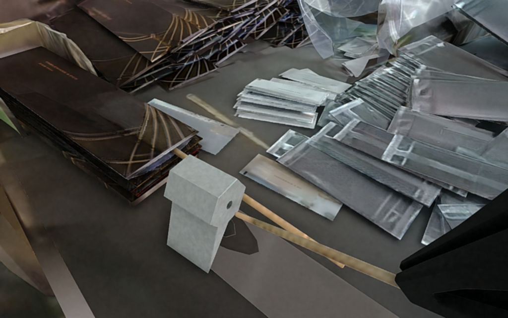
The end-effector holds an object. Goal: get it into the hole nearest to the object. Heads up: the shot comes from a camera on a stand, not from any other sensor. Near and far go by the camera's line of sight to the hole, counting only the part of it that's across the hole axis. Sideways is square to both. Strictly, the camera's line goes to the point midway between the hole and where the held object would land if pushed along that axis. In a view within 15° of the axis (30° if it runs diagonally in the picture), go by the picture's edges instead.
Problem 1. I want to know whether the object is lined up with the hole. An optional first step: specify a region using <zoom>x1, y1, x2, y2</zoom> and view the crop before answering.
<zoom>190, 170, 290, 270</zoom>
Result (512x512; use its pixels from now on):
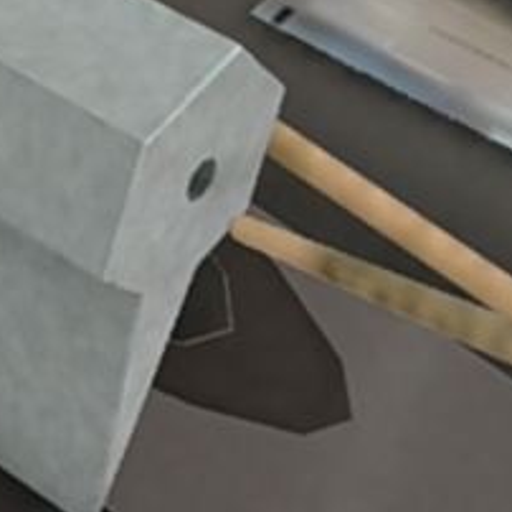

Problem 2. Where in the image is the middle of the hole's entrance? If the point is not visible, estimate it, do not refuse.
(201, 179)

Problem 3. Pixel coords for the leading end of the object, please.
(233, 224)

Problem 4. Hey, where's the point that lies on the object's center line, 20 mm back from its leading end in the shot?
(364, 279)

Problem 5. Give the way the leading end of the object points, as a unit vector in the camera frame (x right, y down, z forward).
[-0.80, -0.22, 0.56]

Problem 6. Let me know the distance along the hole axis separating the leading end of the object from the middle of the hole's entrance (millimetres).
6.9

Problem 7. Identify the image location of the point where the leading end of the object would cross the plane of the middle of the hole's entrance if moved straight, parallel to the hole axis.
(189, 198)

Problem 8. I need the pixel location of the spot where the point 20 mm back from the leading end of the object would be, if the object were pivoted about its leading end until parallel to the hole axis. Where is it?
(368, 302)

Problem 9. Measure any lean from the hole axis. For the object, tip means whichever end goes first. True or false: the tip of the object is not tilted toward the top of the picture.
True

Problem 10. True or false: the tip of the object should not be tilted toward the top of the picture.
False

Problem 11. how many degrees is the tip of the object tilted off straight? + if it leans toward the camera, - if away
-12°

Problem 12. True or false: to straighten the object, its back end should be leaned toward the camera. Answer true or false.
false
